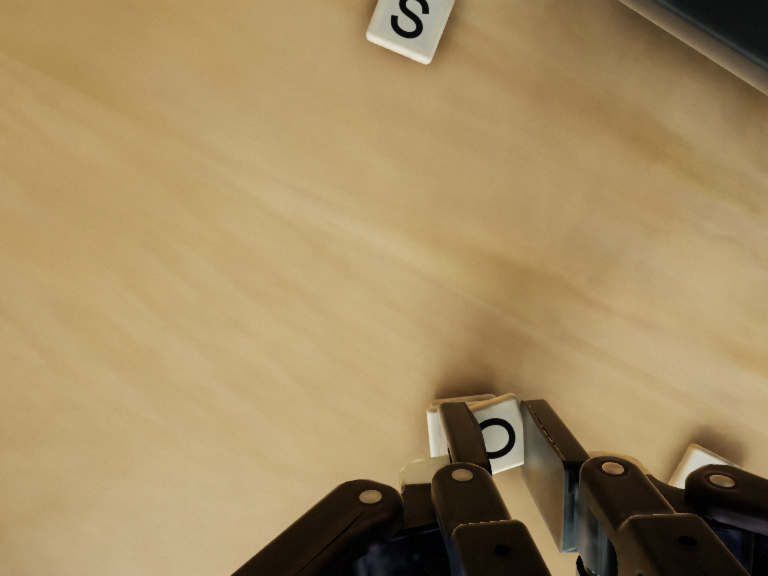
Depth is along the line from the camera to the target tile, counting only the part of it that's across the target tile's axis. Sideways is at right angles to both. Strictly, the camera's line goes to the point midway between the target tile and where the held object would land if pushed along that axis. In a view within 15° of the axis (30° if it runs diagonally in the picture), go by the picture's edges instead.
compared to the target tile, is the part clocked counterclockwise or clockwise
counterclockwise

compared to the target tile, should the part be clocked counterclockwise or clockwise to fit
clockwise

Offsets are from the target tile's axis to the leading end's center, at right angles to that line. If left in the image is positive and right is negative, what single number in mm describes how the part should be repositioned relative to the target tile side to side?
+6.8 mm

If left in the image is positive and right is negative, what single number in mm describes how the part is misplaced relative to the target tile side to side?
-6.8 mm

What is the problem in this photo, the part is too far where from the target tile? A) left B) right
B

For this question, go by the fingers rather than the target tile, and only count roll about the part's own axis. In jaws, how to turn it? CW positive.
+16°

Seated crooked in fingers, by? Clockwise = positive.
-16°
